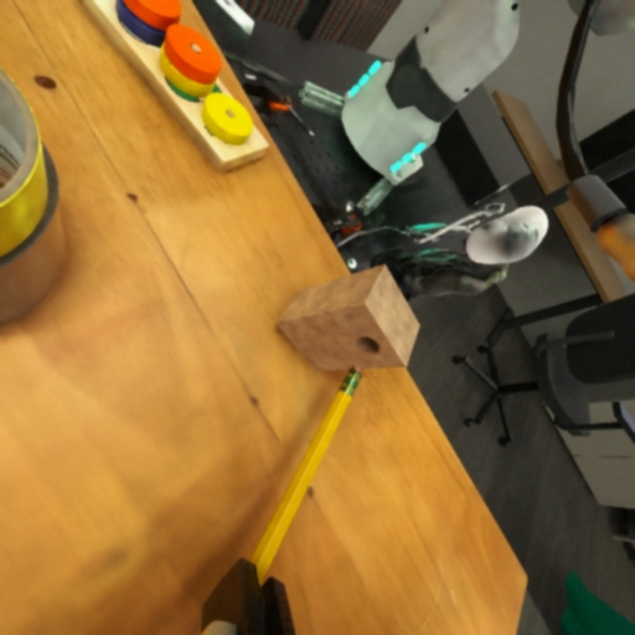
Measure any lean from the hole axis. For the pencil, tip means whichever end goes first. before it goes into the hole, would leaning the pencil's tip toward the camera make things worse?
yes

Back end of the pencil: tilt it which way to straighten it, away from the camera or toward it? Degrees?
Toward the camera, 4°

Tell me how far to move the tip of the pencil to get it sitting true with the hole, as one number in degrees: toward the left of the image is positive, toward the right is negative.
2°

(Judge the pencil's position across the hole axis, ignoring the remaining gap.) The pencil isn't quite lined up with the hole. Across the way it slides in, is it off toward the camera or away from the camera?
away
